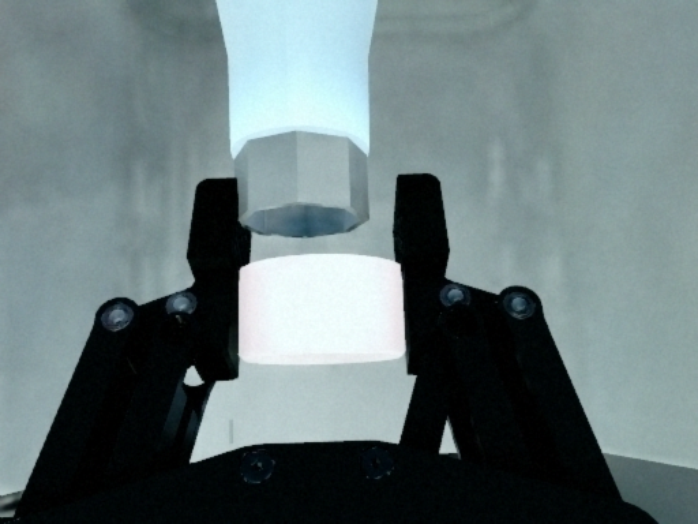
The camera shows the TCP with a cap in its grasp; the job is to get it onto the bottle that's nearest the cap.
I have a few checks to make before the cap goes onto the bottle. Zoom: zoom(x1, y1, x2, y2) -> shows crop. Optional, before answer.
zoom(210, 100, 500, 390)
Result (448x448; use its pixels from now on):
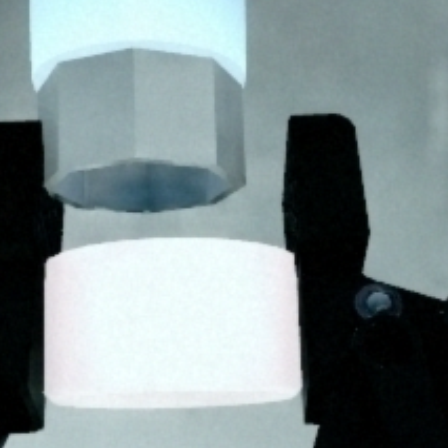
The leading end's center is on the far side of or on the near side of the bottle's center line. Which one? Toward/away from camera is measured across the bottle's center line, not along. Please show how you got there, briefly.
Leading end at [171, 265], bottle at [142, 188]
Gap along the axis ≈ 9.1 mm
Pushed straight on, it lands at [169, 191]
Its miss has a component of 4.3 px to the far side
Scale that way ≈ 2.22 px/mm
Offset = 4.3 / 2.22 = 1.9 mm
So: far side
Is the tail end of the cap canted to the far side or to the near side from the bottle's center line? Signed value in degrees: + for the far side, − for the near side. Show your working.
If it were straight, the cap would be seen about 79° from end-on
It's seen about 79° from end-on
Its tail end leans 79 - 79 = 0°
So: 0
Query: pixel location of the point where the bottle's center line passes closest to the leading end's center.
[144, 262]
